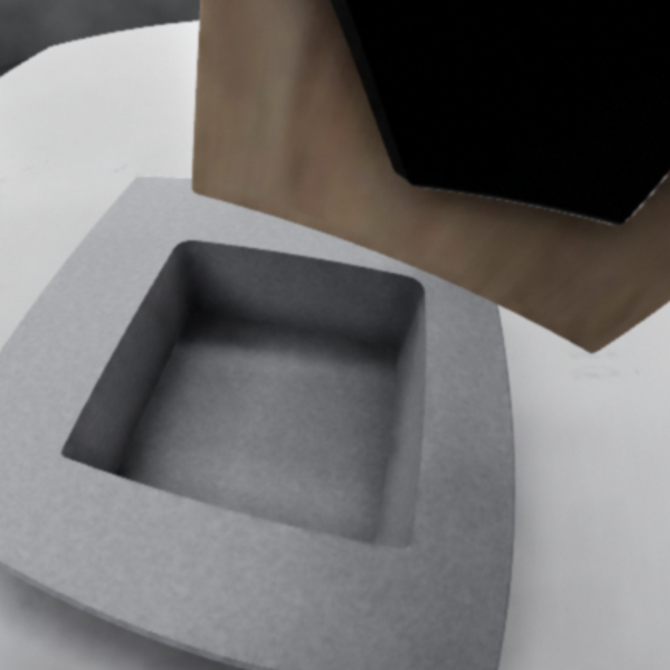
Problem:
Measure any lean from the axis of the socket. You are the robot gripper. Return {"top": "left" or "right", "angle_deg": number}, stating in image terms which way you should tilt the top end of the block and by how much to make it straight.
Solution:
{"top": "left", "angle_deg": 12}
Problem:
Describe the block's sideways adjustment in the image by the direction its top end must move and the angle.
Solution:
Left, 12°
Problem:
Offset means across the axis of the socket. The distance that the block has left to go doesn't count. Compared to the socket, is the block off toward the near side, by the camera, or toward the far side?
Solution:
Toward the far side, 22 mm.
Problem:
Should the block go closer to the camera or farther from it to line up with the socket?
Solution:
Closer
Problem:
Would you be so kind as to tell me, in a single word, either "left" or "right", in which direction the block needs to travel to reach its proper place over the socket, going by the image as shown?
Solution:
left
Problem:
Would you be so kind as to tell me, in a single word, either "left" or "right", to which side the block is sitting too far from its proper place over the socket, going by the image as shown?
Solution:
right
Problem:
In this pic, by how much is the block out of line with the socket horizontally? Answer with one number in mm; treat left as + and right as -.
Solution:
-21 mm
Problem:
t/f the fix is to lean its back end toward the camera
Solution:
false
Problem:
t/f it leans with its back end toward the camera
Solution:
true
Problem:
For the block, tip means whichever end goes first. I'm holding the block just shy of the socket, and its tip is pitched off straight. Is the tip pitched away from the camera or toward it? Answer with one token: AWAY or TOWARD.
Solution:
AWAY
